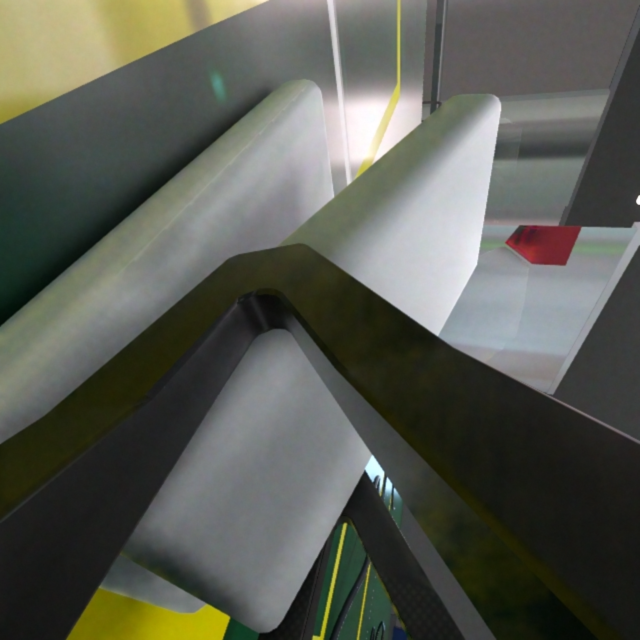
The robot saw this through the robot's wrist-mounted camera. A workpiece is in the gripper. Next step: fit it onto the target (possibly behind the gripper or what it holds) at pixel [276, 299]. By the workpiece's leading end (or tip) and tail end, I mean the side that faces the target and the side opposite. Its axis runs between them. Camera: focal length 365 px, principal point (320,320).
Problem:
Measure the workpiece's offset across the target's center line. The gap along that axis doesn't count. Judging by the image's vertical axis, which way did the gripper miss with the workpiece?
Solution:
Up
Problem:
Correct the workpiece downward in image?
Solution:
Yes
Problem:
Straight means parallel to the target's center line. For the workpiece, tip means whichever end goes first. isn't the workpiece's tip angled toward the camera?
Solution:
no
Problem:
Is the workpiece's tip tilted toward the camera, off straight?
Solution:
No.
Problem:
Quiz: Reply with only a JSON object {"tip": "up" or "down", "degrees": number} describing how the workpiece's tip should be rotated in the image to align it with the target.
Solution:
{"tip": "down", "degrees": 10}
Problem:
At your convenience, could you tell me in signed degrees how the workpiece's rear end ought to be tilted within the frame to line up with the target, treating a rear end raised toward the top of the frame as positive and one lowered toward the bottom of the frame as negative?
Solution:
+10°
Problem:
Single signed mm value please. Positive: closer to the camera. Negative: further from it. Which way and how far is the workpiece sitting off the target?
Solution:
-3.3
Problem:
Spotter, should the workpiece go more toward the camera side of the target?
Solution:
Yes
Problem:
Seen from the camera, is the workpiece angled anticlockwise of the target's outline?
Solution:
No
